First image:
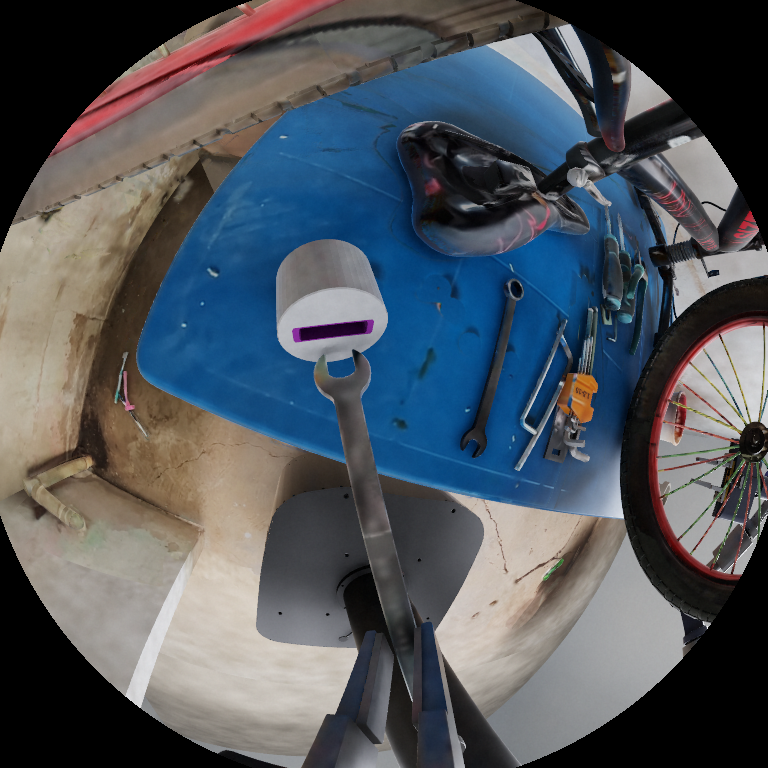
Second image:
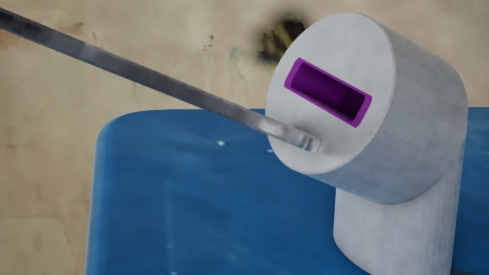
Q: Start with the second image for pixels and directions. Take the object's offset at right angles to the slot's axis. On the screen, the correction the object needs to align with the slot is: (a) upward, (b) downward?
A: (a) upward

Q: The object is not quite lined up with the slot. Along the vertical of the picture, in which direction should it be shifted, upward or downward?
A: Upward

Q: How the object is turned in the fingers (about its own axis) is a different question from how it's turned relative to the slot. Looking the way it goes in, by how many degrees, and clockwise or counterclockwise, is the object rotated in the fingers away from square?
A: It's rotated 13.3° clockwise away from square.

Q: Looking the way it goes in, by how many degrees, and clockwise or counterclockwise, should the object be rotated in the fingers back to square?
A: It should be rotated 13.3° counterclockwise back to square.

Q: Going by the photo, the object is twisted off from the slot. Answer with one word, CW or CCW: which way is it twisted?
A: CCW

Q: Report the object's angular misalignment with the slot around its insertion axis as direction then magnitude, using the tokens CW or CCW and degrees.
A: CCW 6.3
